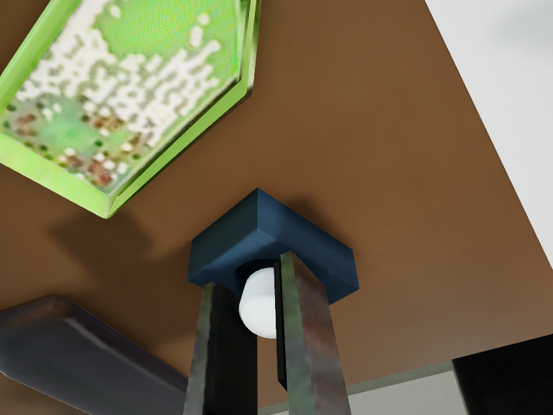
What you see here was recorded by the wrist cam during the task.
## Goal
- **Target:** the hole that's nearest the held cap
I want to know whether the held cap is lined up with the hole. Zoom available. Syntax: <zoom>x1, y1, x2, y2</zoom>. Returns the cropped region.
<zoom>220, 220, 350, 350</zoom>
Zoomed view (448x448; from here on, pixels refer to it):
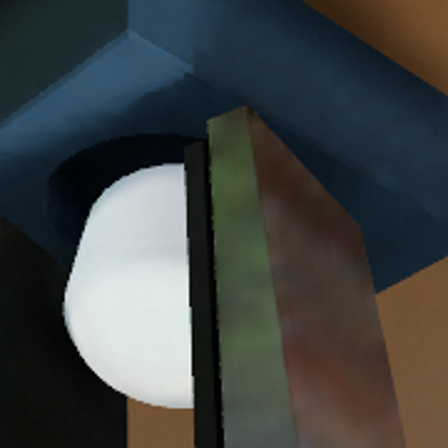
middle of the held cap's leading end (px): (189, 248)
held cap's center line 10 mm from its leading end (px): (175, 315)
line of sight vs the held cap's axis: 42°
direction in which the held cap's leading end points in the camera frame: [0.13, -0.50, 0.86]
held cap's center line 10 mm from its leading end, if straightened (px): (191, 334)
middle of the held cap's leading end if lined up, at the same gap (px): (155, 251)
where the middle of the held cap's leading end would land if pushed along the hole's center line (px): (187, 199)
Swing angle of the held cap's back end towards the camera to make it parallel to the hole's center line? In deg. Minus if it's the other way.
-16
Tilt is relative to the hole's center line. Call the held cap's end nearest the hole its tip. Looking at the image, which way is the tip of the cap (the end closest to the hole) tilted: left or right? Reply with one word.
right
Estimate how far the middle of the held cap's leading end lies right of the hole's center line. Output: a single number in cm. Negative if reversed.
0.35
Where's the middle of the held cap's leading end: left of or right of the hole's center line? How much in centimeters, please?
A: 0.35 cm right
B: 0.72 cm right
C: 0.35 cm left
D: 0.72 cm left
A
